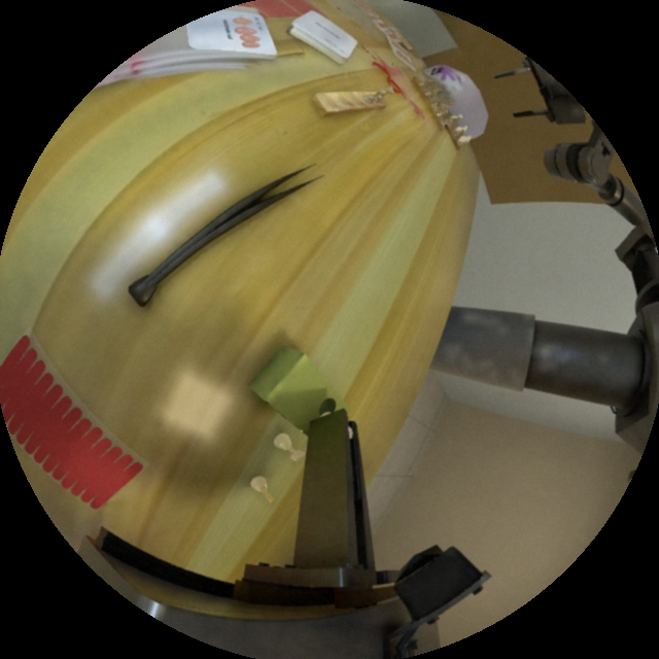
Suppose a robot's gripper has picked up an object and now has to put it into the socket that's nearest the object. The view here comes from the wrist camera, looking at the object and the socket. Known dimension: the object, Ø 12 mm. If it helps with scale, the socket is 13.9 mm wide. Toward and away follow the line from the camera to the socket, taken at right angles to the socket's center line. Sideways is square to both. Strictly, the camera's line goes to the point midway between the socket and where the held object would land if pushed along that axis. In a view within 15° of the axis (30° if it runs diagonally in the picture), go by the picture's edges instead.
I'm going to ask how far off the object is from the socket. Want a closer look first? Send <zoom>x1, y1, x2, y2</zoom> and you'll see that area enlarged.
<zoom>290, 360, 400, 470</zoom>
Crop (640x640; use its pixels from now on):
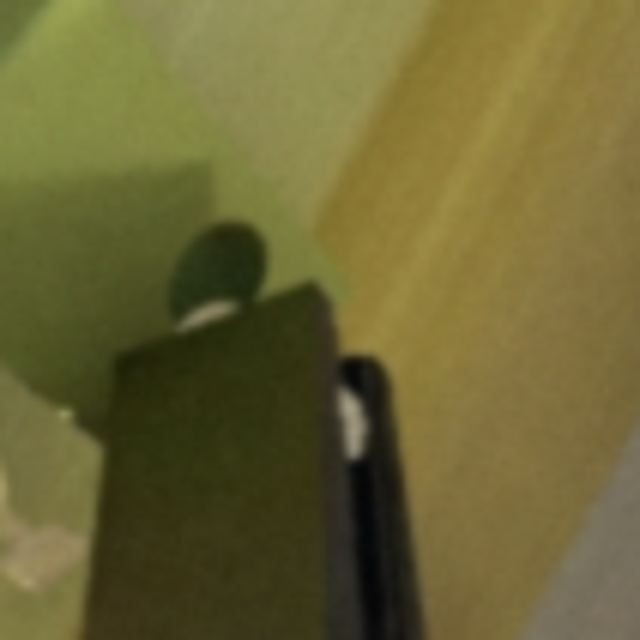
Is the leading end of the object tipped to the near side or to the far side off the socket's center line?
Far side
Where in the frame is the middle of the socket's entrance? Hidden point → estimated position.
(219, 279)
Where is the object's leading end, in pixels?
(211, 353)
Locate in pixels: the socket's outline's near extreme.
(181, 255)
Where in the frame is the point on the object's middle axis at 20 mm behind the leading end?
(325, 424)
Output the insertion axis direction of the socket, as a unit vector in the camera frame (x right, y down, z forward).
[-0.64, -0.13, 0.76]
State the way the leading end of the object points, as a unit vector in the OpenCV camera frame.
[-0.56, -0.04, 0.83]
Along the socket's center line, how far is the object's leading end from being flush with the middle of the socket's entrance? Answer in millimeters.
3.4 mm
